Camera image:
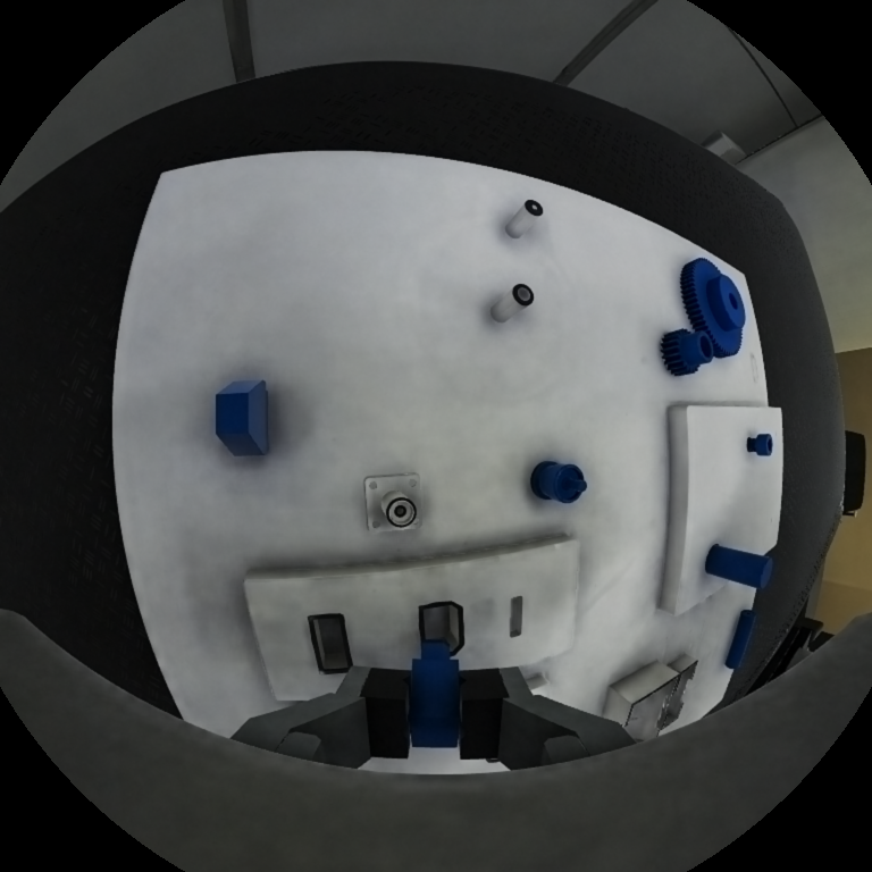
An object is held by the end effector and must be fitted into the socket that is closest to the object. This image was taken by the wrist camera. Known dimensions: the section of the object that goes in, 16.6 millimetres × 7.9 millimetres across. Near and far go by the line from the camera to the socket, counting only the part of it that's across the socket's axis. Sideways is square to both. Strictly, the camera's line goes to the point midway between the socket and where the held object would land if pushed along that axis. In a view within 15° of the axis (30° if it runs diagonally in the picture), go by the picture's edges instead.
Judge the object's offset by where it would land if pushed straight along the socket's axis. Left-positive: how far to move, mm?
-5.5 mm
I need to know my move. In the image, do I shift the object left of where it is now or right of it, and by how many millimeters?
Right of it, 5.5 mm
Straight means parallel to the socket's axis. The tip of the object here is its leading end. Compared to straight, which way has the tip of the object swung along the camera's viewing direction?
Toward the camera
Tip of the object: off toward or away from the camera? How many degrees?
Toward, 12.3°
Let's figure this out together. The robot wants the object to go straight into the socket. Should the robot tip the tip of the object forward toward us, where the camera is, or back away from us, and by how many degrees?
Back away from us, 12.3 degrees.
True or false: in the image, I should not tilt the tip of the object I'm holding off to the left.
False
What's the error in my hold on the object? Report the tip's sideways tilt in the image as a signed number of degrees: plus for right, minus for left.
20.6°
